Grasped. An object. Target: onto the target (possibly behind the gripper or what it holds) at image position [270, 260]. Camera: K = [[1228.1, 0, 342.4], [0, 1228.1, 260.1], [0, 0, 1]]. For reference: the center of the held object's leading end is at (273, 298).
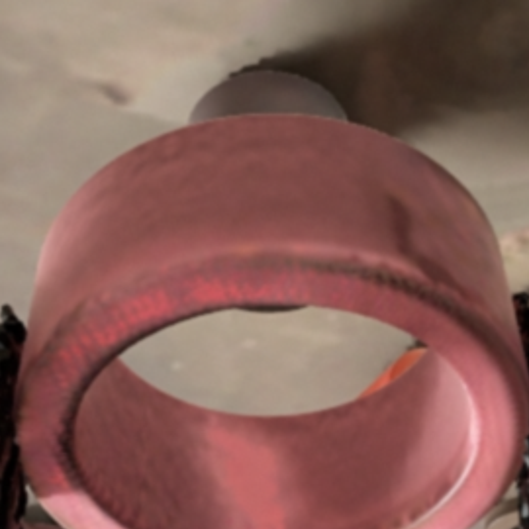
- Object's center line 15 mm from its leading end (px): (275, 371)
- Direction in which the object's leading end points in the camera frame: [-0.06, -0.68, 0.73]
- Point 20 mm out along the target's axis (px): (272, 364)
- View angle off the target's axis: 49°
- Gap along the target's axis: 7.7 mm
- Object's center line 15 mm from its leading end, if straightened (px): (274, 379)
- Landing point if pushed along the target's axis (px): (272, 260)
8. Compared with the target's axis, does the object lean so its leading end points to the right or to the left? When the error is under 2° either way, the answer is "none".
none
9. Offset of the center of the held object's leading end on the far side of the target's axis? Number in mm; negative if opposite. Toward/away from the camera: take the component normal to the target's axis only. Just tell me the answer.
0.0
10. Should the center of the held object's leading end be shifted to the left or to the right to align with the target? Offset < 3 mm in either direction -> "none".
none
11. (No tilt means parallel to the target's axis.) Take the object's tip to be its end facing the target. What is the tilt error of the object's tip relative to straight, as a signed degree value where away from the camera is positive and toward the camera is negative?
+6°
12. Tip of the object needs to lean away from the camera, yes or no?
No
